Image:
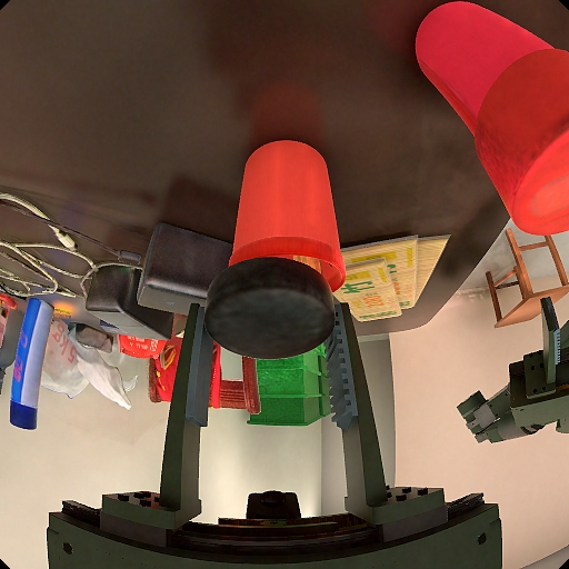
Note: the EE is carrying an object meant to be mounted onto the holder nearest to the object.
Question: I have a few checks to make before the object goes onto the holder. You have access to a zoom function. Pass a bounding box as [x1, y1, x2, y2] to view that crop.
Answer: [150, 190, 380, 420]
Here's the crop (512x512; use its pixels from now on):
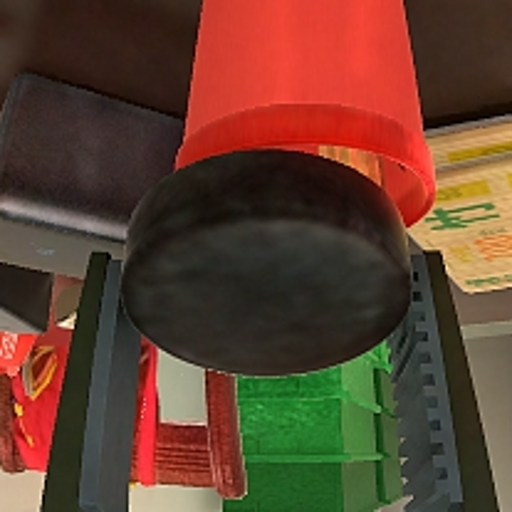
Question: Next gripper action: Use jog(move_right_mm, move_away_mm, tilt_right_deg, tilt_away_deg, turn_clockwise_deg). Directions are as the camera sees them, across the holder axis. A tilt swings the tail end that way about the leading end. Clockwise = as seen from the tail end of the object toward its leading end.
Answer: jog(7.1, -0.6, -2, 20, 0)
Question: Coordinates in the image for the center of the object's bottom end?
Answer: [266, 255]
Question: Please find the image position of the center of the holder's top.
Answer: [304, 206]
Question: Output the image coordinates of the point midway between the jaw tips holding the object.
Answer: [266, 289]
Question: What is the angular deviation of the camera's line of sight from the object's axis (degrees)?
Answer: 50.8
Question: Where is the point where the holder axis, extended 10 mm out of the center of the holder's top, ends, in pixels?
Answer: [304, 255]
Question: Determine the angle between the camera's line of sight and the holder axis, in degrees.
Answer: 66.2
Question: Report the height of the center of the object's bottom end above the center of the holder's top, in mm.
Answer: 10
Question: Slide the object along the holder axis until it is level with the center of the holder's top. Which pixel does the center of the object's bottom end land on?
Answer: [267, 207]
